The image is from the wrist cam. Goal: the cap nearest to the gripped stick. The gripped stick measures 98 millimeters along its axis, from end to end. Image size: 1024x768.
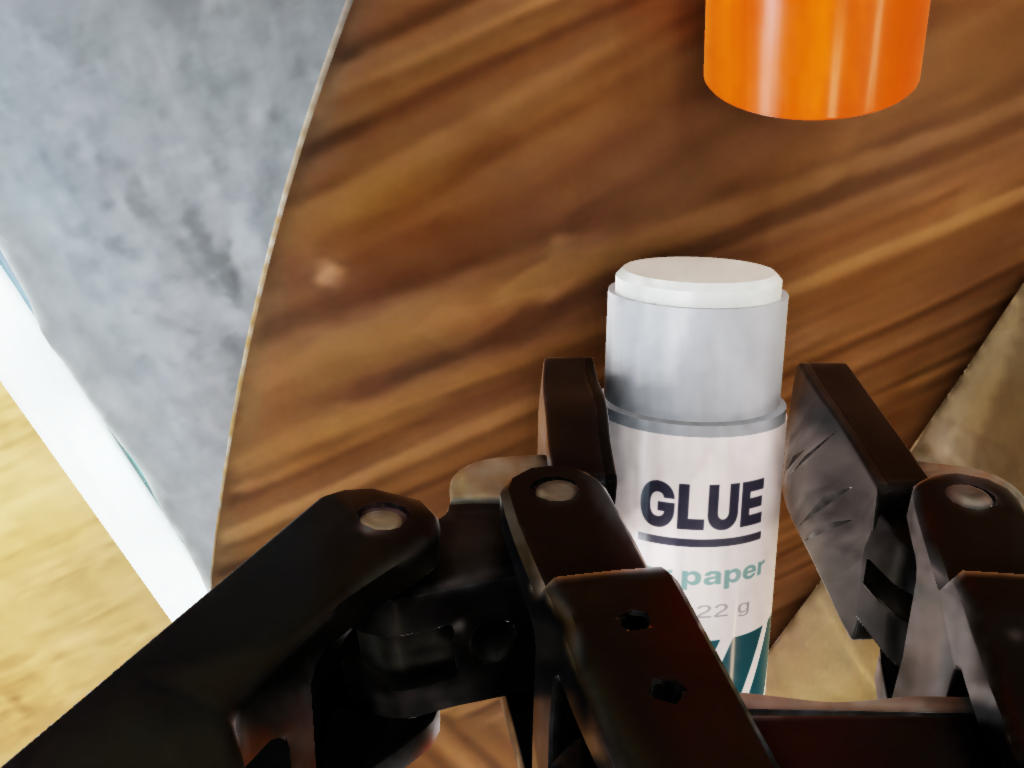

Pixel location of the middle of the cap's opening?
(810, 74)
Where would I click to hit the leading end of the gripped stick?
(698, 267)
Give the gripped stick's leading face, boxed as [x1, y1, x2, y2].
[616, 254, 783, 283]
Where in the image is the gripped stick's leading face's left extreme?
(615, 263)
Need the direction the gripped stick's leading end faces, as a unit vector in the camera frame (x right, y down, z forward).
[0.01, -0.96, -0.27]
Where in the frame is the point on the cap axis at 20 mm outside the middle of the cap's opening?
(800, 209)
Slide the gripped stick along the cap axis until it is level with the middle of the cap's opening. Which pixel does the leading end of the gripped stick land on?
(701, 112)
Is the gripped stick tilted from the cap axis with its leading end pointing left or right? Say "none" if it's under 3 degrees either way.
none
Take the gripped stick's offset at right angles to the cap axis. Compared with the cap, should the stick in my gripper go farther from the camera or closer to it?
It should go farther from the camera.
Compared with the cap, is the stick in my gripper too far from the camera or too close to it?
It's too close to the camera.
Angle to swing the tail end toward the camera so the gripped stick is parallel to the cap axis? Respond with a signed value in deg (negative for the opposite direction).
-23
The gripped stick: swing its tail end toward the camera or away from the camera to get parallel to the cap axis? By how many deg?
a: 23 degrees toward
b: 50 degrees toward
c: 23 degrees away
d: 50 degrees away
c
